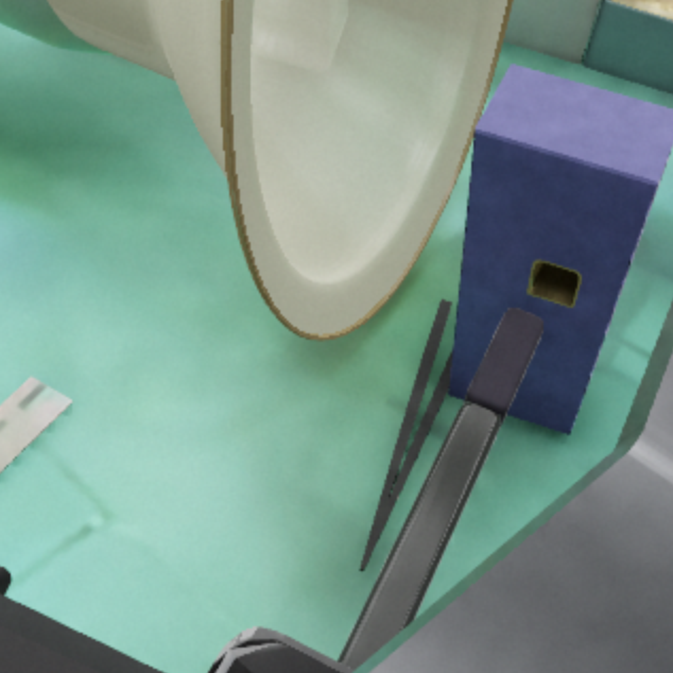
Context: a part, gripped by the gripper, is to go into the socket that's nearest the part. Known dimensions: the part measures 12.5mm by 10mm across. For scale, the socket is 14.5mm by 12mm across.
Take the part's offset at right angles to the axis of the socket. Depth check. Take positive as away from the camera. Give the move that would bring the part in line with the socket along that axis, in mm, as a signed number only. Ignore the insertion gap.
+3.8

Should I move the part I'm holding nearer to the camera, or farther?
I should move it farther.

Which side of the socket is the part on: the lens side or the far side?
the lens side

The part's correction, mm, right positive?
3.5 mm

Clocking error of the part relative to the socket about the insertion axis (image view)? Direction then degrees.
CW 7 deg

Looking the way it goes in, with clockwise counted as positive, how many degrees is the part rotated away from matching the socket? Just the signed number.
+7
